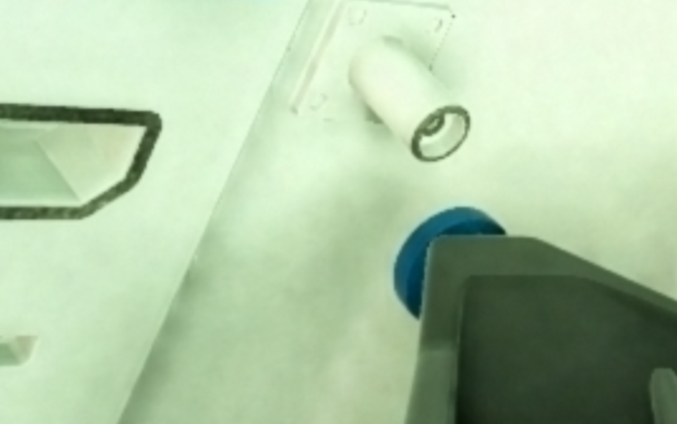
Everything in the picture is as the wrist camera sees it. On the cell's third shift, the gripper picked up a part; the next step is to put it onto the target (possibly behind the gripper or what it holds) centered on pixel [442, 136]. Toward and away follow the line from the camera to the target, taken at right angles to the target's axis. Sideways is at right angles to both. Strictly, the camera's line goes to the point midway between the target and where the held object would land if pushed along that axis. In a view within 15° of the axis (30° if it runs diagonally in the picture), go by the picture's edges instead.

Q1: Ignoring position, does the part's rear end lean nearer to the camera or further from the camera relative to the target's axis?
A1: Nearer
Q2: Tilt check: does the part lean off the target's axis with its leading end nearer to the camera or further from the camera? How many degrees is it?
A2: 13 deg further
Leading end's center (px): (445, 259)
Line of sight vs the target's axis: 53 deg
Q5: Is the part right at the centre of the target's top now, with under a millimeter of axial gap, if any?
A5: No
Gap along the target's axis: 14 mm
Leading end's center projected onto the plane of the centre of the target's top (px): (382, 186)
